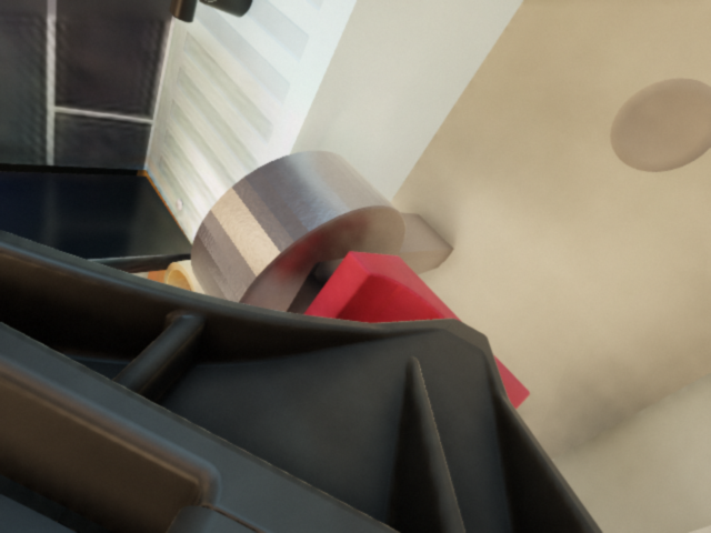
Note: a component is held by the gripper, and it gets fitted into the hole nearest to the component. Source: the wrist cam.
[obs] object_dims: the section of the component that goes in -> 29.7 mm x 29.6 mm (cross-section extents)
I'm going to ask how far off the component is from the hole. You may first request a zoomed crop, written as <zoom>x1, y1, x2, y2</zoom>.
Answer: <zoom>210, 110, 430, 330</zoom>
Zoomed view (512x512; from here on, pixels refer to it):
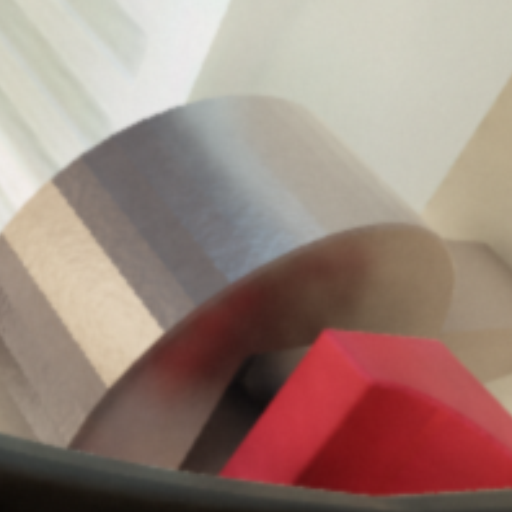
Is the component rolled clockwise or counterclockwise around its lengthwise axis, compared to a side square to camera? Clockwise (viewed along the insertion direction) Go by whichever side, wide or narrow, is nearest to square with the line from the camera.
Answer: Counterclockwise
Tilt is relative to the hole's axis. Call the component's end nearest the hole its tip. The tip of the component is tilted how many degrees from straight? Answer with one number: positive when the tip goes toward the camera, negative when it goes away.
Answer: -4°
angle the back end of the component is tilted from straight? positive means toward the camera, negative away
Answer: +4°
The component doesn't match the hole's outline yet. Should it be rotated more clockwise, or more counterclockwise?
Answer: It should be rotated more counterclockwise.
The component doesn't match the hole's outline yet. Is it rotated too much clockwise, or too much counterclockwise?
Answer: It's rotated too much clockwise.
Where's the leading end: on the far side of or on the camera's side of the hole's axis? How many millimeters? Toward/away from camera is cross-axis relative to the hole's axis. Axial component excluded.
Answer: Camera's side, 9.1 mm
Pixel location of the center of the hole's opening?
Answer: (274, 411)
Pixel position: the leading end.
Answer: (328, 407)
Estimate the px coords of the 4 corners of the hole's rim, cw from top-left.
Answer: (246, 355), (379, 334), (295, 453), (163, 492)
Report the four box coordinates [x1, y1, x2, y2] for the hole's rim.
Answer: [163, 334, 379, 492]
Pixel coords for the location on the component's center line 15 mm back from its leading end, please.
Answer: (390, 482)
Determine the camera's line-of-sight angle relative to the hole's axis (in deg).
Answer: 67 deg
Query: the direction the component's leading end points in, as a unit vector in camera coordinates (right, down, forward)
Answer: [-0.58, -0.68, 0.45]
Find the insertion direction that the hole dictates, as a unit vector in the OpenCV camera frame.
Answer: [-0.59, -0.70, 0.39]
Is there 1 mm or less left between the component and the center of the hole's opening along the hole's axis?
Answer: No
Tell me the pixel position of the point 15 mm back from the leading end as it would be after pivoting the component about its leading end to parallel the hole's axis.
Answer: (391, 484)
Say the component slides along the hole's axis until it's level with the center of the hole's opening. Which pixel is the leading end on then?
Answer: (294, 365)
